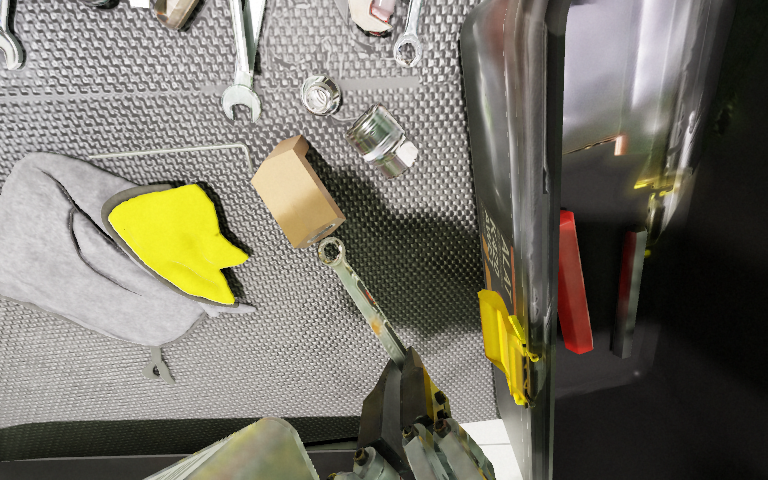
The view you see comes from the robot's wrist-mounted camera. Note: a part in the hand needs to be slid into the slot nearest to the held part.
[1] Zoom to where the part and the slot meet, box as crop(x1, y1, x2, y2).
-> crop(250, 190, 380, 320)
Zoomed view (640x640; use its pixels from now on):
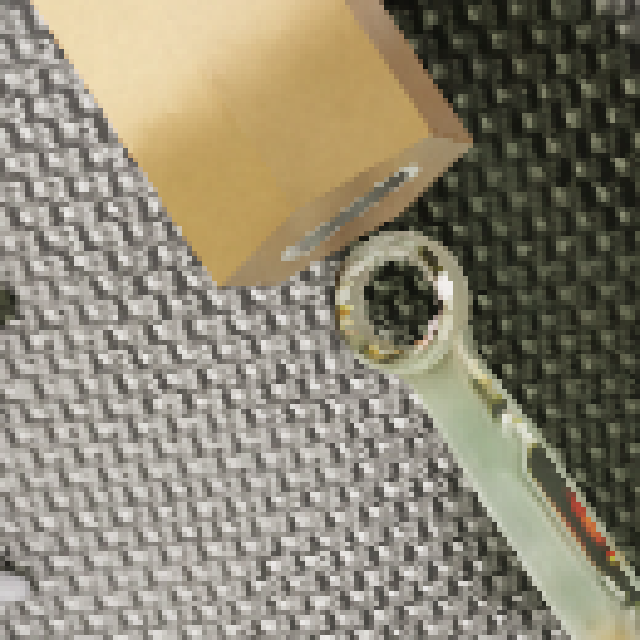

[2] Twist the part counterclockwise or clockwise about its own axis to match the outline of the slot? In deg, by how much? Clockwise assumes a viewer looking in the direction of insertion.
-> 8° clockwise

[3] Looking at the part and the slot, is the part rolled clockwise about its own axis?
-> No

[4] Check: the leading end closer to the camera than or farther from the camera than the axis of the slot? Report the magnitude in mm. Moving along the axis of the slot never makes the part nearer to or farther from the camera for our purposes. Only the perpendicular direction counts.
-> Hard to tell from this view: probably between 5 mm closer and 6 mm farther. A closer look or another angle would help.

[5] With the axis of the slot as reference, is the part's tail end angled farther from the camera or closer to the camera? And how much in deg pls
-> 2° closer

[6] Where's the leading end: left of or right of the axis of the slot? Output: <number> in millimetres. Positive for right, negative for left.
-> -1
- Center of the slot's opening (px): (350, 213)
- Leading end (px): (363, 244)
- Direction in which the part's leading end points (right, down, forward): [-0.54, -0.83, 0.12]

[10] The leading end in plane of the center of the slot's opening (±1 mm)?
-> No
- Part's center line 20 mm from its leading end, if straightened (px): (459, 390)
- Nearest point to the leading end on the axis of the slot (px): (366, 237)
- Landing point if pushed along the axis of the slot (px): (347, 220)
